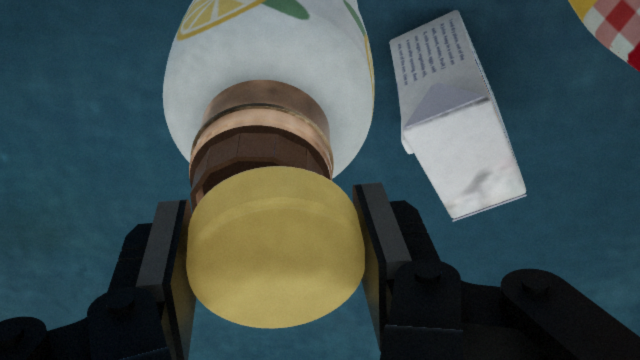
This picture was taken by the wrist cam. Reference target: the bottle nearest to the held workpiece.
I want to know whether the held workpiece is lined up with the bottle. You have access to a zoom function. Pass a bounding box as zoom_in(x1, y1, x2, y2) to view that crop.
zoom_in(100, 80, 380, 360)
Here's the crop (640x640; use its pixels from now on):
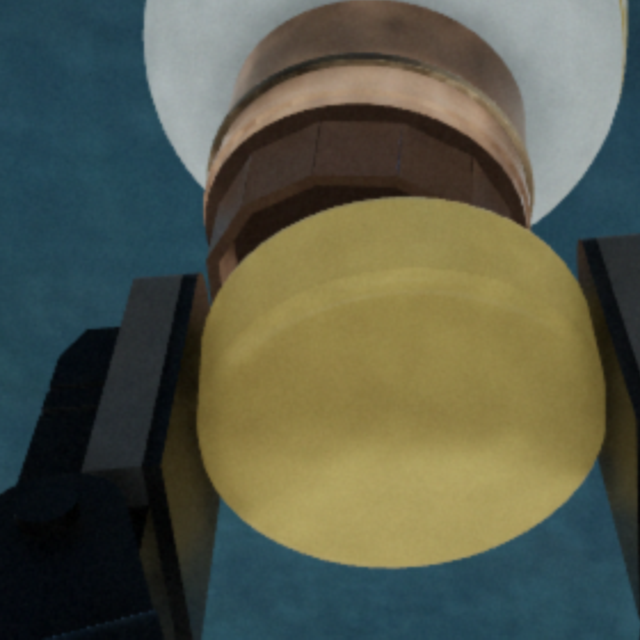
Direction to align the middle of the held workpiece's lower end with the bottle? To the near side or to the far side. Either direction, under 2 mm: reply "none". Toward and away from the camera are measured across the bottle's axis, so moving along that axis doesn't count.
far side
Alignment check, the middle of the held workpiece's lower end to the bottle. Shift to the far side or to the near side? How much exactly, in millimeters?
far side, 5 mm
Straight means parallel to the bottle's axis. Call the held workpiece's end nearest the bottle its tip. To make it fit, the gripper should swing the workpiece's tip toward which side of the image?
Right
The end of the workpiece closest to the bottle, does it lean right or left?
It leans left.
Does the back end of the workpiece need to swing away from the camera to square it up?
Yes
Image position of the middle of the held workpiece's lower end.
(398, 345)
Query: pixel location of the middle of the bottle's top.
(359, 294)
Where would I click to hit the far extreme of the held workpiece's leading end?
(385, 479)
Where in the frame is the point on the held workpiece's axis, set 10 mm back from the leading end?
(404, 413)
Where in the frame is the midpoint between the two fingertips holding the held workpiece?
(400, 358)
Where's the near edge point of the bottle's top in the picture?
(370, 173)
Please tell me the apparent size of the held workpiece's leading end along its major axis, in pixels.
388 px
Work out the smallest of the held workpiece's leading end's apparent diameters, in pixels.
286 px
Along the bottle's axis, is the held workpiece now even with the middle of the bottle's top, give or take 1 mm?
no
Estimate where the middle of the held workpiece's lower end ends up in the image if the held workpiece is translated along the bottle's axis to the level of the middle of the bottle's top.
(404, 263)
